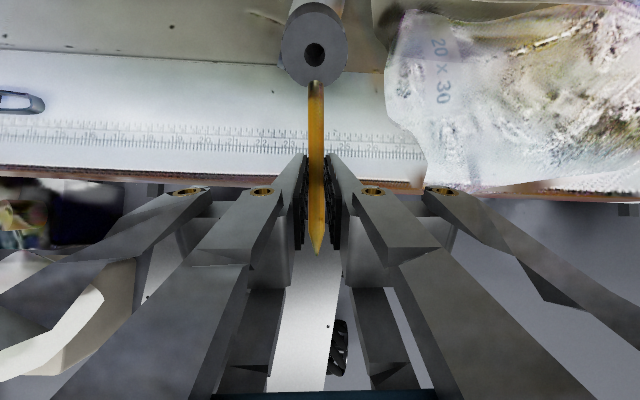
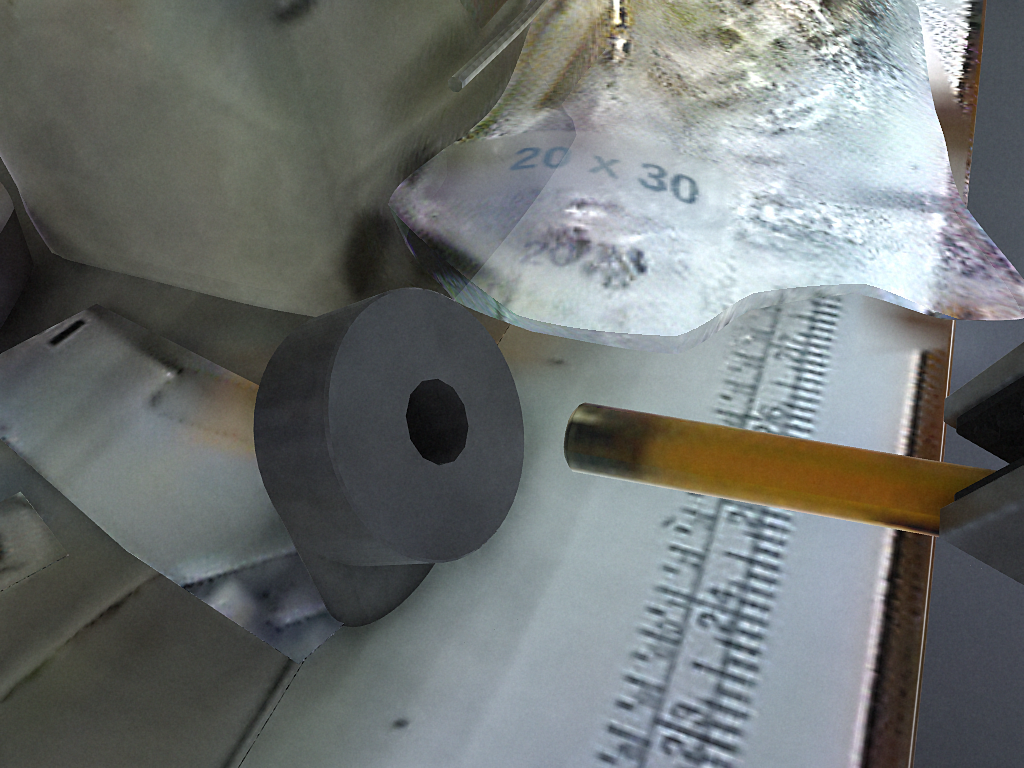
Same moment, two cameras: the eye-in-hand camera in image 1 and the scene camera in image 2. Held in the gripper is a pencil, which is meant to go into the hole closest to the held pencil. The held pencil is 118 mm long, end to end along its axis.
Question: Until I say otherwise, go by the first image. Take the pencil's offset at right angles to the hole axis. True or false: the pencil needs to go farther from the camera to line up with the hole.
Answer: False
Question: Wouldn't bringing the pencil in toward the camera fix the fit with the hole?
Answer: Yes
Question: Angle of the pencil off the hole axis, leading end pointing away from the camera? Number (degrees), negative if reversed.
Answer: -25
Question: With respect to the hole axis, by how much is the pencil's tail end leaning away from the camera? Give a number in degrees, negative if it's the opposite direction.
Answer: 25
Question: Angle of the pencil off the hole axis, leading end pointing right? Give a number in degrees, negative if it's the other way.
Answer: 1
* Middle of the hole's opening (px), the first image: (314, 55)
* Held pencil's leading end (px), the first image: (315, 84)
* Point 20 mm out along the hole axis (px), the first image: (314, 68)
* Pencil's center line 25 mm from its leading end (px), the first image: (315, 117)
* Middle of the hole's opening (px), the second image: (438, 421)
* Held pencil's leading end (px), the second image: (572, 435)
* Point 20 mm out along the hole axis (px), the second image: (524, 404)
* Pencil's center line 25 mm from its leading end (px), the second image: (724, 461)
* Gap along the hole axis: 0.0238 m
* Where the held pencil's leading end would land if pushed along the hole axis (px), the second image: (468, 452)
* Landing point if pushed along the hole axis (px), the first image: (315, 68)
